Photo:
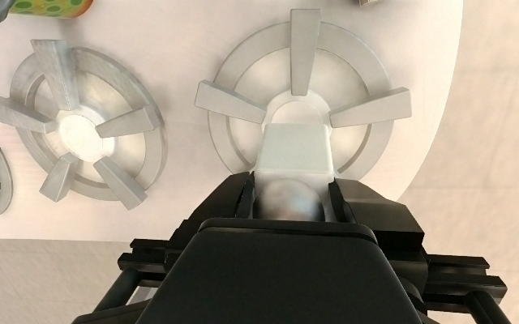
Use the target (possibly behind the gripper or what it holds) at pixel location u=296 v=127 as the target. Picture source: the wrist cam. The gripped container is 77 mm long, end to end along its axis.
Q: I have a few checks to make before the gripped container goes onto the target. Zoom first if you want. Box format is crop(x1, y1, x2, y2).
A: crop(170, 80, 380, 290)
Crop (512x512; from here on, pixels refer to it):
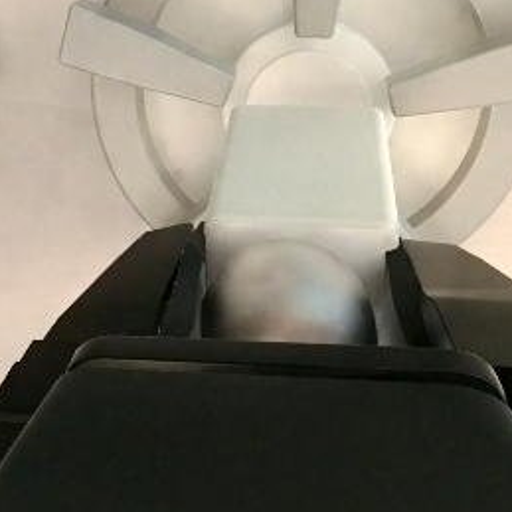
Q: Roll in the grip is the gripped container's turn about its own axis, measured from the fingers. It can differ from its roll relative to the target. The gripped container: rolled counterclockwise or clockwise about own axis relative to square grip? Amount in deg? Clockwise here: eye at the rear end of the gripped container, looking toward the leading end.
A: clockwise, 2°
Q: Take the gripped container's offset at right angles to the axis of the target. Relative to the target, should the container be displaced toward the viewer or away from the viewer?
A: Toward the viewer
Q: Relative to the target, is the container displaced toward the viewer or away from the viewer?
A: Away from the viewer
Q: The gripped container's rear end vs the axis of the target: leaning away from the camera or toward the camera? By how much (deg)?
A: toward, 2°
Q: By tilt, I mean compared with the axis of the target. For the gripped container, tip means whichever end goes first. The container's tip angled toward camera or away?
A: away
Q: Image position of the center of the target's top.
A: (306, 114)
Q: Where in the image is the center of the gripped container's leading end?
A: (303, 175)
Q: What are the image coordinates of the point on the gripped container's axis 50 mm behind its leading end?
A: (298, 284)
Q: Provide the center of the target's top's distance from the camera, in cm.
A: 18.2 cm
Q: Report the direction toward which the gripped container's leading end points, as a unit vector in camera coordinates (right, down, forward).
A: [0.14, -0.40, 0.91]
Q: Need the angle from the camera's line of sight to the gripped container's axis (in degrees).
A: 21°
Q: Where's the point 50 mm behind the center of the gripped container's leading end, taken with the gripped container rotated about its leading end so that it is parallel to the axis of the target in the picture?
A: (299, 292)
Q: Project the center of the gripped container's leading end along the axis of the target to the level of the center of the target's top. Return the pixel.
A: (304, 130)
